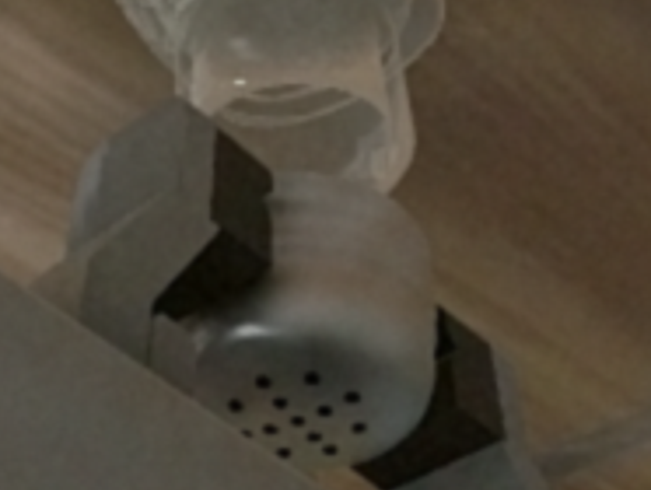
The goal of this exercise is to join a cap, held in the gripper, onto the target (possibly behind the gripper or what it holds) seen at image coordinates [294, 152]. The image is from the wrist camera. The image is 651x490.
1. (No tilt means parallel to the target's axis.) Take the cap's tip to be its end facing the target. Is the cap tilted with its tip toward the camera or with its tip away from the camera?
It's tilted 5.7° with its tip away from the camera.

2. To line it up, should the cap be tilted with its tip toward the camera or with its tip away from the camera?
Tilt it 5.7° with its tip toward the camera.

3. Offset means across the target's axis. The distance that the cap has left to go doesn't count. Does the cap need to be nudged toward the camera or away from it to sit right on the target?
Toward it

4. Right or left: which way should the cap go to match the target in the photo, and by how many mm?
Right, 0.7 mm

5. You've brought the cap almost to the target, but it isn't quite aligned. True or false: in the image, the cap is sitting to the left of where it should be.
True

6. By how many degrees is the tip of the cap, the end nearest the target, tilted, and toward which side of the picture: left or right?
4.4° to the right

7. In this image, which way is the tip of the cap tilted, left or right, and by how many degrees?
Right, 4.4 degrees
